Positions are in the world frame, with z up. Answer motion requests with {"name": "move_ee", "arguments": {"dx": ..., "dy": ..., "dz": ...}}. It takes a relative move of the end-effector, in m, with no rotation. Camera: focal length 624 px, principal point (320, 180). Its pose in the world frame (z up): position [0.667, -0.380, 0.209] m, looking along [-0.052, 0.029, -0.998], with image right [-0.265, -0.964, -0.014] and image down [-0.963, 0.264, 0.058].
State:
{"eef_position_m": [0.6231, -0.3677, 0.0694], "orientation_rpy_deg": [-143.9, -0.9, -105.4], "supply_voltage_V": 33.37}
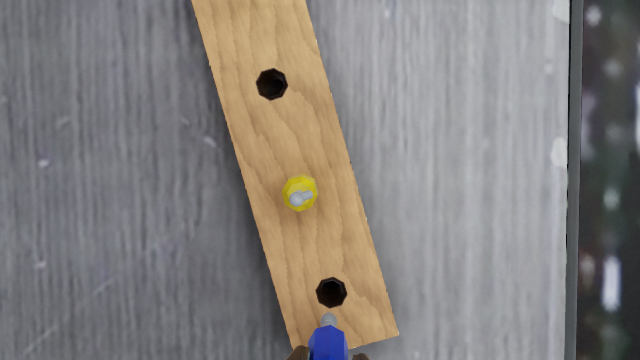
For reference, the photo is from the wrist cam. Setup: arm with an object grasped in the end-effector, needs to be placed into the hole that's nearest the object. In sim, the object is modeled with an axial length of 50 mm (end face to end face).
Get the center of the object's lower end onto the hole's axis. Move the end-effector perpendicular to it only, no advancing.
{"name": "move_ee", "arguments": {"dx": 0.0017, "dy": -0.0012, "dz": 0.0000}}
